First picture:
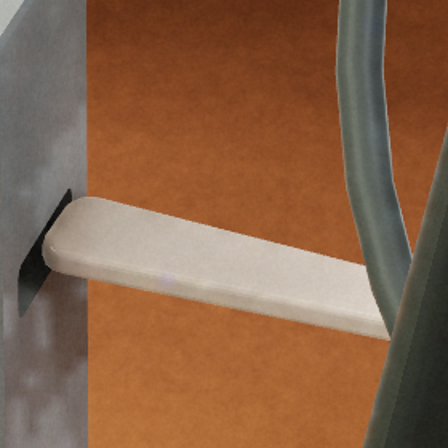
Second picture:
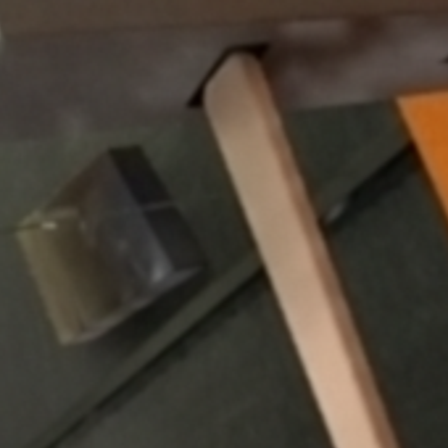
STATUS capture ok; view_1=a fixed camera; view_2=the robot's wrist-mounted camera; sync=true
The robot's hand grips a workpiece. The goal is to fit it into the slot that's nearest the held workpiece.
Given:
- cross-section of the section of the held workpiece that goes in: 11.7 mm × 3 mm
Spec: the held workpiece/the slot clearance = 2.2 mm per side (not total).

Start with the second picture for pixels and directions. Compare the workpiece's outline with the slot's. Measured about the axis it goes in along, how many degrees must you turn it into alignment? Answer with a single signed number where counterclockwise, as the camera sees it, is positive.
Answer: +3 degrees
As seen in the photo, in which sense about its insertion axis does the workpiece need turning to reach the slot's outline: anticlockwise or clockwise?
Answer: anticlockwise
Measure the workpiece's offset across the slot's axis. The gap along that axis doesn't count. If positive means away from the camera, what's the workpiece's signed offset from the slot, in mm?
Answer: -3 mm
